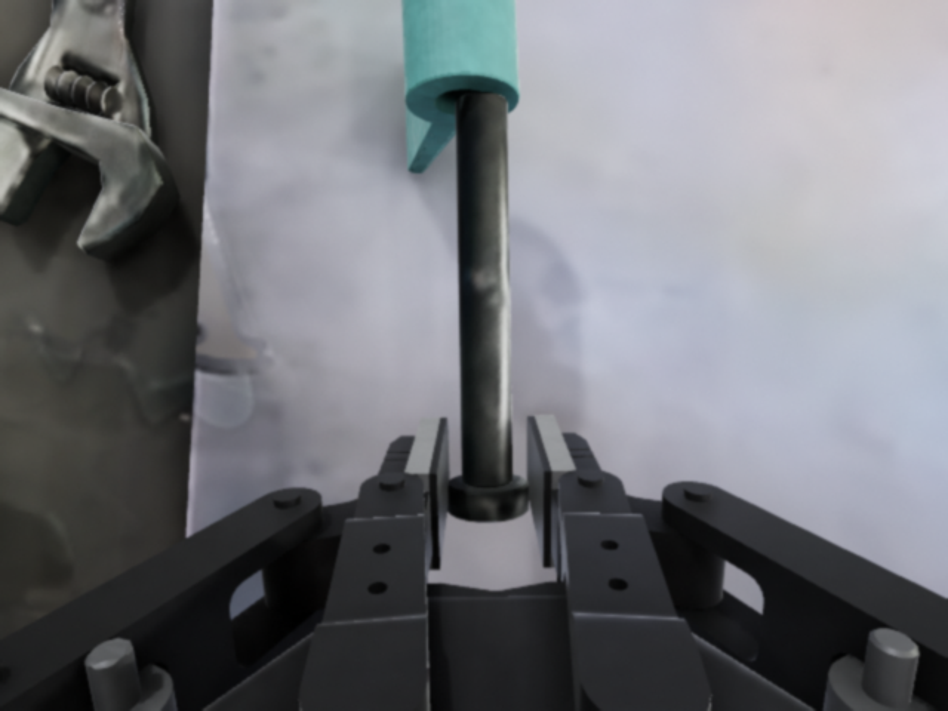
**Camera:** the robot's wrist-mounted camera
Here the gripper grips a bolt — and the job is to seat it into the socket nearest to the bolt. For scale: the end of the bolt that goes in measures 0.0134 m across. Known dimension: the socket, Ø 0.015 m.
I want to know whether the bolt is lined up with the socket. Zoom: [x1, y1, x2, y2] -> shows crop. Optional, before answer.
[330, 50, 610, 330]
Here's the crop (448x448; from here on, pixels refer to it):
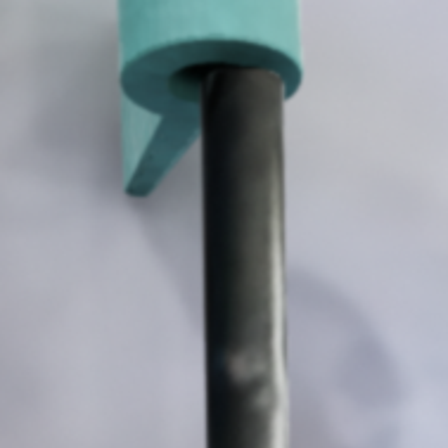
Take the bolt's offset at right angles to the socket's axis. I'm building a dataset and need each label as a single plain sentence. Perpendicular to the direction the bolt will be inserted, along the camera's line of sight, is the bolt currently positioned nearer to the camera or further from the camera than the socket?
It is positioned nearer to the camera.
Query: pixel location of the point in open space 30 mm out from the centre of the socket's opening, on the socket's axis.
(219, 265)
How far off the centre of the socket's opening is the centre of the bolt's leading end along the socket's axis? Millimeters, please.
1.6 mm
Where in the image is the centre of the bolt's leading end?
(241, 81)
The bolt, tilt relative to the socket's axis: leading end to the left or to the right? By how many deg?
right, 1 degree
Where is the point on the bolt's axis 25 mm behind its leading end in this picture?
(244, 239)
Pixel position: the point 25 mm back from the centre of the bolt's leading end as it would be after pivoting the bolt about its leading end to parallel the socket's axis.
(247, 236)
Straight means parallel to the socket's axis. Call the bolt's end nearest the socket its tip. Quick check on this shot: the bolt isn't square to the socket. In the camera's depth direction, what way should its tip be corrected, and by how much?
Away from the camera, 4°
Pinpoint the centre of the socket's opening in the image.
(211, 83)
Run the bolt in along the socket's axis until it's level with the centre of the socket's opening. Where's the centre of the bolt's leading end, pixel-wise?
(241, 71)
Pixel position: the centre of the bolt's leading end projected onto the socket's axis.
(212, 93)
